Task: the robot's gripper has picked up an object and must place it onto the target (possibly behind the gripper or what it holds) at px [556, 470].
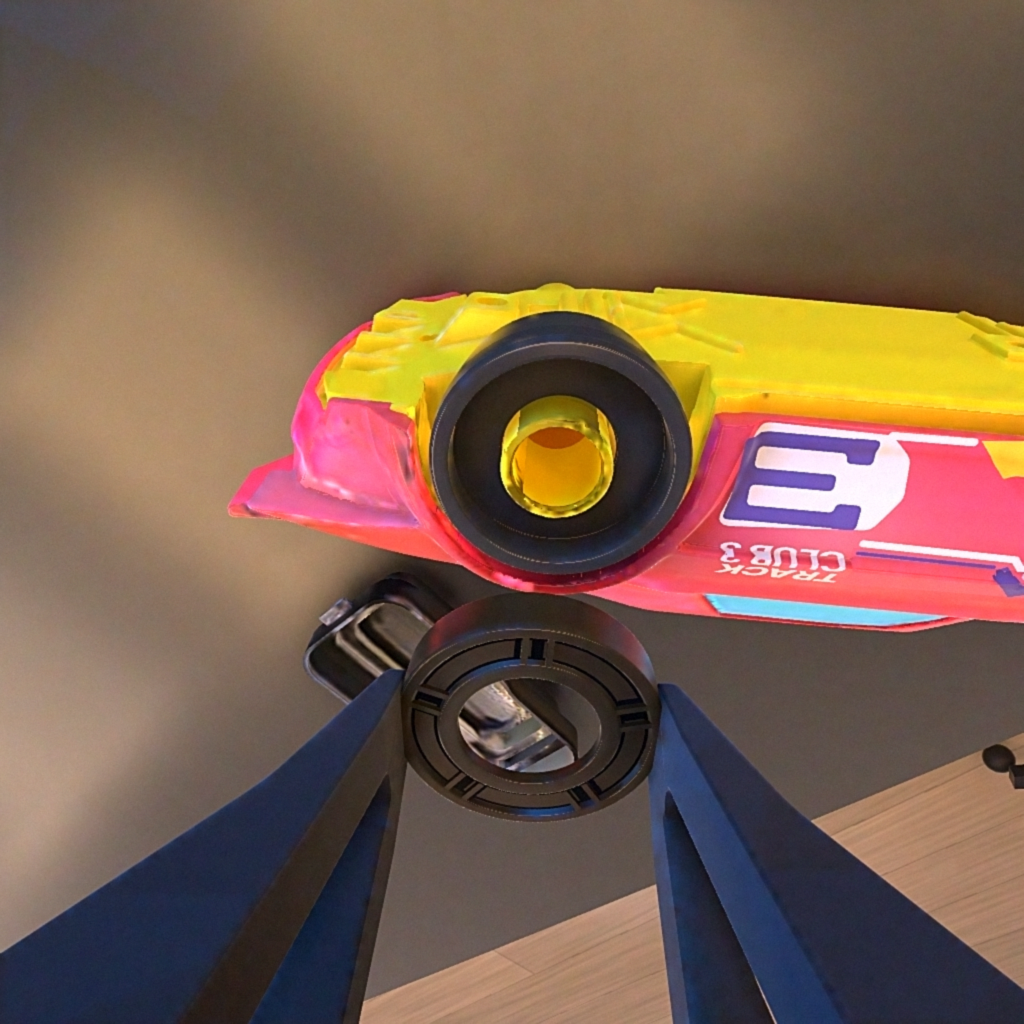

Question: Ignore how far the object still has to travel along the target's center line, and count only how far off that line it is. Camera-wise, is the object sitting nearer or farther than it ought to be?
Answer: farther
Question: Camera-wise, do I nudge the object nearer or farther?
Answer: nearer
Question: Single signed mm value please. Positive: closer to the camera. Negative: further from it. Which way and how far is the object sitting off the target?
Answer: -22.6
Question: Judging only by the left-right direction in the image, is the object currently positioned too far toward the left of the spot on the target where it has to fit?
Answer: Yes
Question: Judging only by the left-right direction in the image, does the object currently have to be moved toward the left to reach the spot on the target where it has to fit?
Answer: No
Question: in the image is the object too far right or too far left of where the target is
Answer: too far left
